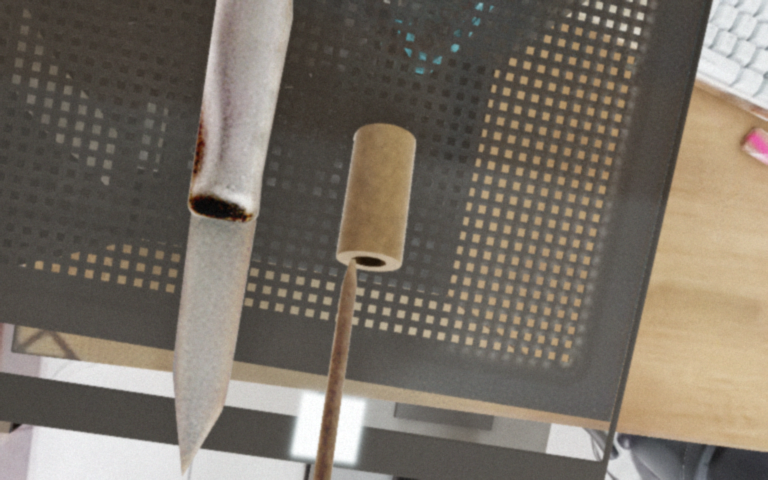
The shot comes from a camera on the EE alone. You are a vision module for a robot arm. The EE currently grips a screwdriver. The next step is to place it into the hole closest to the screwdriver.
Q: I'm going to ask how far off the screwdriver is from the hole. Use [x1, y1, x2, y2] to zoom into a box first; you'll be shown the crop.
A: [280, 180, 410, 310]
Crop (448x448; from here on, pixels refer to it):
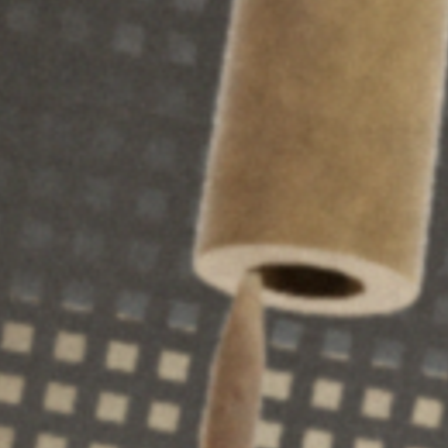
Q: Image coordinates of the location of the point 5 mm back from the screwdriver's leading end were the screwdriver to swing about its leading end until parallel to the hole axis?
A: (242, 336)
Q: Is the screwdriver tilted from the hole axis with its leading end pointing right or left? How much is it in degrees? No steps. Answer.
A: 0°
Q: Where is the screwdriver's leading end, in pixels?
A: (251, 275)
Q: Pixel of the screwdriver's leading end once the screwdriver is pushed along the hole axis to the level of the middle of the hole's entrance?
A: (255, 250)
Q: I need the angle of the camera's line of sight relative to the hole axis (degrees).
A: 73
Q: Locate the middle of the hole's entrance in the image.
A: (305, 281)
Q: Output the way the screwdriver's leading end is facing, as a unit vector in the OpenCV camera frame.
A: [0.11, -0.89, 0.44]
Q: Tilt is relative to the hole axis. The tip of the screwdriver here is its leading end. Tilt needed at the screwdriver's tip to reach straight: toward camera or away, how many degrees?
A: Toward, 7°
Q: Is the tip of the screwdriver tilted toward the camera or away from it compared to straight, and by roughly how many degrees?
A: Away from the camera, 7°
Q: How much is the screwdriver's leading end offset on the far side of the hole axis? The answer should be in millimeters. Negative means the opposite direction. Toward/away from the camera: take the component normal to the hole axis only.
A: -6.6
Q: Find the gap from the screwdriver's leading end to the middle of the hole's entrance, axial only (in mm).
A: 2.1
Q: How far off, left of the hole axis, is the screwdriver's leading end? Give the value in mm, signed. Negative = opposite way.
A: 4.4
